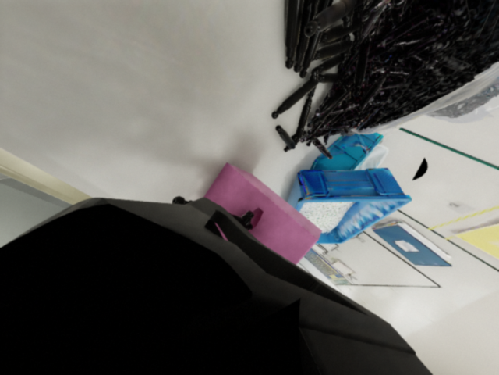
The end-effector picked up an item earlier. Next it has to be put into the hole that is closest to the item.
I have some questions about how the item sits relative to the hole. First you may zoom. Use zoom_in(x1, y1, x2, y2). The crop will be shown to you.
zoom_in(150, 170, 300, 320)
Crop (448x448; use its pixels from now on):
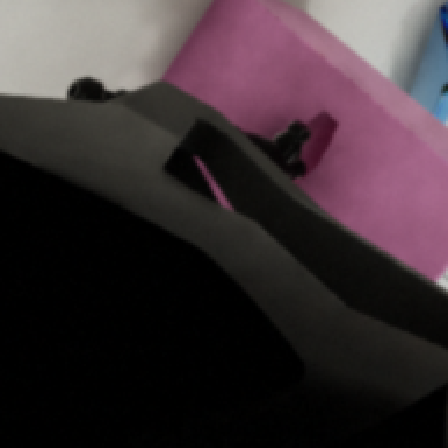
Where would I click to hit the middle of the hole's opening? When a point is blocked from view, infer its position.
[304, 151]
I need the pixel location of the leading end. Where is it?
[299, 169]
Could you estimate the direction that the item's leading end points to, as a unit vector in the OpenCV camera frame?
[0.62, 0.38, 0.68]
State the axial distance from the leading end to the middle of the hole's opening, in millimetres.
2
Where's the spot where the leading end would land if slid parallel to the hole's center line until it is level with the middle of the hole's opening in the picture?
[303, 168]
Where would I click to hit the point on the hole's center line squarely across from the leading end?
[300, 151]
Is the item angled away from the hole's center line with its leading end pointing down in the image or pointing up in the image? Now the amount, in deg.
19° down
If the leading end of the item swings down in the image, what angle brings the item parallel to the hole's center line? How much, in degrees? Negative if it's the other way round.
-19
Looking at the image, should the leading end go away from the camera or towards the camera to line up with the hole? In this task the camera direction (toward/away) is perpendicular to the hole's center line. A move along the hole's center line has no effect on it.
towards
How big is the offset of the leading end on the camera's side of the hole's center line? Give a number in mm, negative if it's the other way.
-1
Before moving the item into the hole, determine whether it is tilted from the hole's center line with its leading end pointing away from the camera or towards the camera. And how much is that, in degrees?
11° towards
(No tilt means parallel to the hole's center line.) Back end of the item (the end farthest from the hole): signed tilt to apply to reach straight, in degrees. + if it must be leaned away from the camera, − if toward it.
-11°
